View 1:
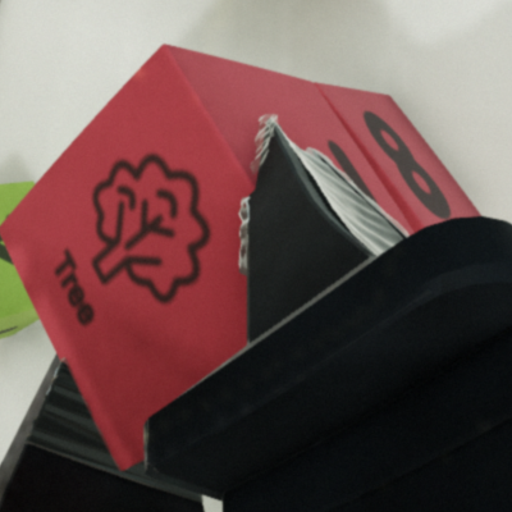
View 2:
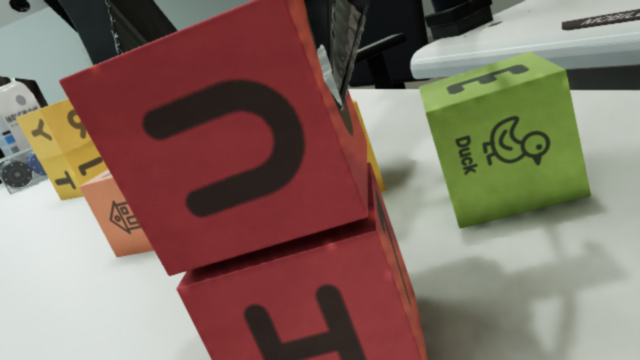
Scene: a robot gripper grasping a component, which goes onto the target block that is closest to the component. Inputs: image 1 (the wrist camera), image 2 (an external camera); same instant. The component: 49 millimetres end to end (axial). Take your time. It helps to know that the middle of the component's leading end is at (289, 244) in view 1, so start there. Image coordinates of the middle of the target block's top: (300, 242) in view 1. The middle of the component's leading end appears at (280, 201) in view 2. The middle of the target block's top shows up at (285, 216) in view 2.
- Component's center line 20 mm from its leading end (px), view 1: (238, 254)
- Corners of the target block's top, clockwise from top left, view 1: (170, 218), (313, 79), (458, 270), (286, 391)
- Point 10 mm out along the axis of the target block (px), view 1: (278, 249)
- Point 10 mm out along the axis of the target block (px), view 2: (272, 183)
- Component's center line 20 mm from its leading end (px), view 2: (250, 134)
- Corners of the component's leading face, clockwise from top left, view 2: (221, 190), (367, 142), (368, 218), (168, 277)
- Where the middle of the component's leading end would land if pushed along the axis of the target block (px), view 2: (286, 216)
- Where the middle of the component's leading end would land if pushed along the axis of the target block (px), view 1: (299, 241)

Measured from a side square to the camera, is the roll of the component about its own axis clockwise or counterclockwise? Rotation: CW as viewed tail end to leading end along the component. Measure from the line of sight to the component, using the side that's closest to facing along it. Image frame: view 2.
Clockwise

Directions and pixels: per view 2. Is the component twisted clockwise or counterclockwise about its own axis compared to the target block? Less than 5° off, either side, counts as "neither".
neither

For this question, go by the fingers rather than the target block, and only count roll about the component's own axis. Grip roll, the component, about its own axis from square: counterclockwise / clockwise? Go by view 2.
Clockwise

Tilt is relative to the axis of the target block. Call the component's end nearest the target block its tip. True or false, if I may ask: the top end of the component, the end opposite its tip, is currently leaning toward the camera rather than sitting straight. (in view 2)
True

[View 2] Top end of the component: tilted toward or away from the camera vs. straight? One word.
toward

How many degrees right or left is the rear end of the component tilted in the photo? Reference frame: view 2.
2° left.

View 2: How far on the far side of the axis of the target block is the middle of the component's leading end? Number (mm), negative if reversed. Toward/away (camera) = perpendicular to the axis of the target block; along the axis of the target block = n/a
0

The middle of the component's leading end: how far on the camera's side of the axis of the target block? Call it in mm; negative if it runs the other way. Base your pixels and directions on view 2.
0
